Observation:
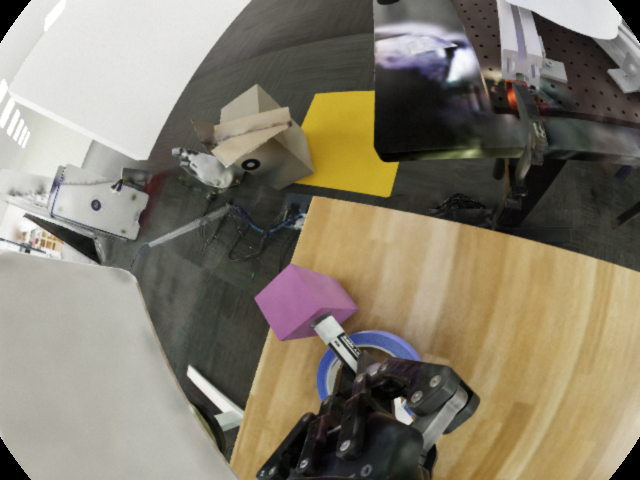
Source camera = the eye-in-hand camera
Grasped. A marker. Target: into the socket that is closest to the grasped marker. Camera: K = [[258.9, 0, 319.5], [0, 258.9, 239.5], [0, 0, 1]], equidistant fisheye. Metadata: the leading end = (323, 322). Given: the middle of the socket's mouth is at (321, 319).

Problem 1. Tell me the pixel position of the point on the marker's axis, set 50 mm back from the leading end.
(361, 369)
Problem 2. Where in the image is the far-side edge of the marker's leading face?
(323, 323)
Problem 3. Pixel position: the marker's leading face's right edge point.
(331, 315)
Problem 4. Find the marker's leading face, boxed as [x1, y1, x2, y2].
[314, 315, 331, 329]
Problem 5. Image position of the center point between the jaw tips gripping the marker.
(359, 367)
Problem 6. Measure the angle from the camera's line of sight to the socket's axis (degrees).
76°
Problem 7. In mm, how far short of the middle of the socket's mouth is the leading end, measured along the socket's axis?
3 mm
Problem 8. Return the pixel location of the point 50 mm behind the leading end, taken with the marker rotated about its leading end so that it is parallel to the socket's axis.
(359, 372)
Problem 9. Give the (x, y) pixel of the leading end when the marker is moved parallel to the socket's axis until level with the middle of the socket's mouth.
(321, 319)
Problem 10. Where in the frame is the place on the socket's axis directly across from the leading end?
(322, 322)
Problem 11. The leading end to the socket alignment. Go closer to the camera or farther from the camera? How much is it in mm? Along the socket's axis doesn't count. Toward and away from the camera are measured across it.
Unclear from this view: somewhere between 8 mm closer and 6 mm farther. I'd look again from closer, or from another side.
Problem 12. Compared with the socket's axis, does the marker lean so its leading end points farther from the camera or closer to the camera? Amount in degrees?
Closer, 5°
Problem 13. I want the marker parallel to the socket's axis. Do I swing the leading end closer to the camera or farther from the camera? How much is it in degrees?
Farther, 5°
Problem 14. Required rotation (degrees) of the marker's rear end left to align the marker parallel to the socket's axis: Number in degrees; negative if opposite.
3
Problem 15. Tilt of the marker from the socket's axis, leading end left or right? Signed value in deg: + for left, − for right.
3
